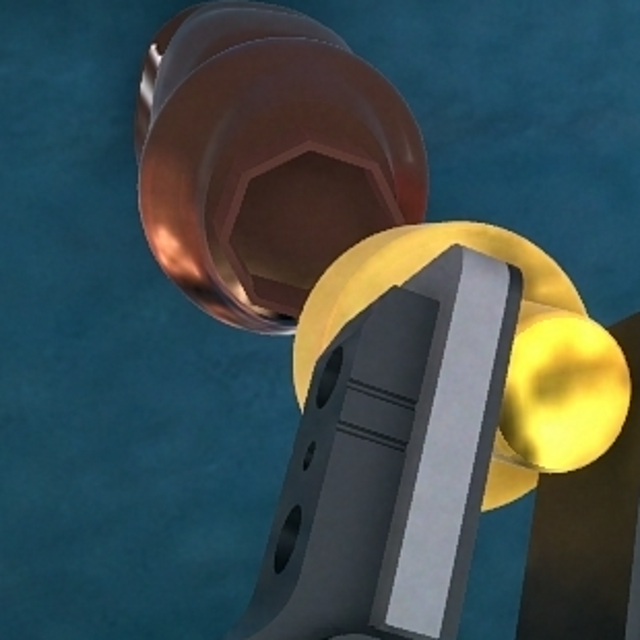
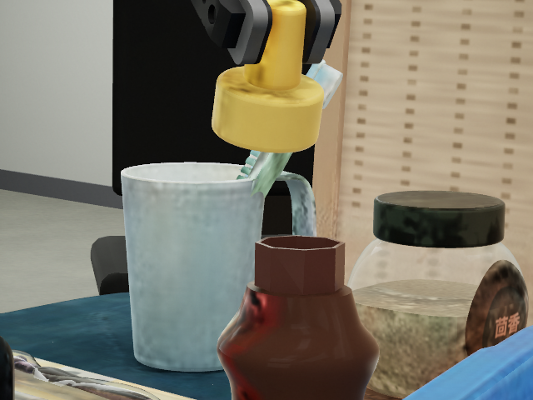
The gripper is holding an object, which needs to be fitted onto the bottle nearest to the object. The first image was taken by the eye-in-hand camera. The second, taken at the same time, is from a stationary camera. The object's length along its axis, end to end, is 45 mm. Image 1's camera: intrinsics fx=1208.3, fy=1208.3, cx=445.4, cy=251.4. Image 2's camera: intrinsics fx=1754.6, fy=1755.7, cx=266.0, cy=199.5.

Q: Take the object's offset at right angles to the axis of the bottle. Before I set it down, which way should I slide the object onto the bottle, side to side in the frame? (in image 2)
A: Right

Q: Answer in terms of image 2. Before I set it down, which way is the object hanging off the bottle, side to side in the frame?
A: Left

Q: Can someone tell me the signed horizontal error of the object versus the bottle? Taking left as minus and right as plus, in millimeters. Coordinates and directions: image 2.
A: -13 mm

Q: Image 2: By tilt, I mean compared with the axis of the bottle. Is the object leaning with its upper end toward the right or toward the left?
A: Its upper end is leaning toward the right.

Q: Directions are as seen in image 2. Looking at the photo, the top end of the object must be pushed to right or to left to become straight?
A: left

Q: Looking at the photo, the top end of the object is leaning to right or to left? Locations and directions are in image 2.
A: right

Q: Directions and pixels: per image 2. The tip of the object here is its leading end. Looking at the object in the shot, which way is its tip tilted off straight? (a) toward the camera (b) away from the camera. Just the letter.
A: b

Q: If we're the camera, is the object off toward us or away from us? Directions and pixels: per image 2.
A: toward us
